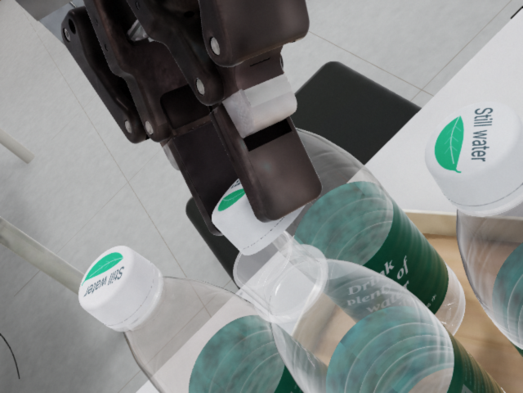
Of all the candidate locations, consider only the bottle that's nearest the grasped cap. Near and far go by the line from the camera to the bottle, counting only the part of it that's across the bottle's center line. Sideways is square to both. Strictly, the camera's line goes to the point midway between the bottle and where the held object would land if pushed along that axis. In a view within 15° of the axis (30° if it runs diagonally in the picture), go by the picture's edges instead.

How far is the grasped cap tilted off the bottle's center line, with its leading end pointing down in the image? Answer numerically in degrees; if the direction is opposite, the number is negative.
+1
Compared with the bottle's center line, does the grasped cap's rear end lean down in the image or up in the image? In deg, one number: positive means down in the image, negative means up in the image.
-1
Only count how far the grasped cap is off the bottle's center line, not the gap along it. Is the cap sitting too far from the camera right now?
No
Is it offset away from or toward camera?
Toward
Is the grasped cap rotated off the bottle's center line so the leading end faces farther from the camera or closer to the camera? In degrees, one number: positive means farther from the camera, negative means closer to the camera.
-23
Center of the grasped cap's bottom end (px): x=277, y=218
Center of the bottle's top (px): x=261, y=258
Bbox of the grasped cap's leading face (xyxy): [242, 183, 312, 256]
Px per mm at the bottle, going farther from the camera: 1.8
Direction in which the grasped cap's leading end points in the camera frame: [0.70, 0.68, 0.22]
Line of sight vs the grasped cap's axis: 75°
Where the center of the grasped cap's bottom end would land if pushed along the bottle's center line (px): x=295, y=236
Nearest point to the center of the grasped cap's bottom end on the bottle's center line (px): x=242, y=241
